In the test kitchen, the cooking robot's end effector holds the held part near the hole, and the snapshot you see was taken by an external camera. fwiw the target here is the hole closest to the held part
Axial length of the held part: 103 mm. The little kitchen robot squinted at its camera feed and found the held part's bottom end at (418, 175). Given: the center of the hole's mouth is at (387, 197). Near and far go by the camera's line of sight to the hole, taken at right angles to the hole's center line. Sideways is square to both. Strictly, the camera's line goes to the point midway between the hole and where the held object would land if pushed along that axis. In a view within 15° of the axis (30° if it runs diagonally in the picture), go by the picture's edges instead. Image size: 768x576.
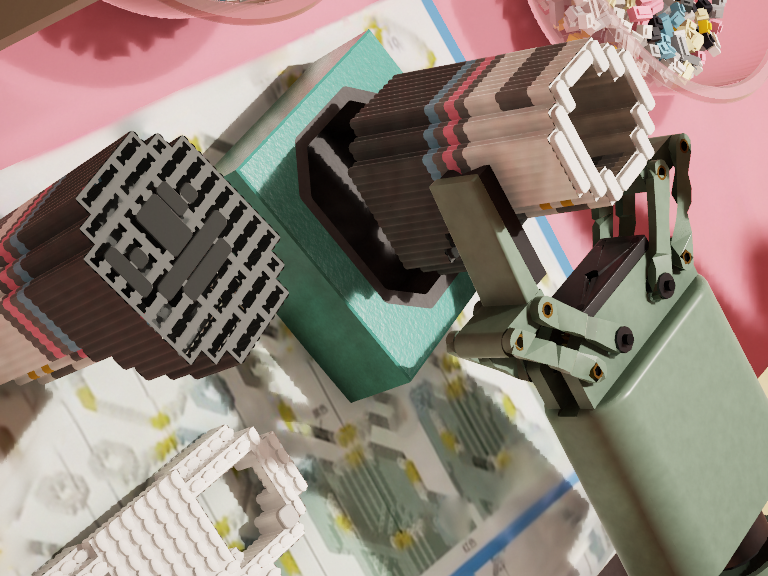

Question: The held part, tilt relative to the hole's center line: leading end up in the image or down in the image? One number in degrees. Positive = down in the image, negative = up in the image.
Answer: -12

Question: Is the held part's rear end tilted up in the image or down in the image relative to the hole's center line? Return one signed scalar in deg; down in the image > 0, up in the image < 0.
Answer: 12

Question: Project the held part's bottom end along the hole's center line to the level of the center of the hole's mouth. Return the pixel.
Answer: (389, 189)

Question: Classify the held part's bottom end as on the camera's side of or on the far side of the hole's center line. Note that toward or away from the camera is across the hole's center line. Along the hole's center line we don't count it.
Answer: Far side

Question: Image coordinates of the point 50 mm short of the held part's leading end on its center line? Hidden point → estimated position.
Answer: (509, 161)

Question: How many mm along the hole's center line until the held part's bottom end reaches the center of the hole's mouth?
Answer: 18.9 mm

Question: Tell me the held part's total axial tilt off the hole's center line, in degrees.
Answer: 12 deg
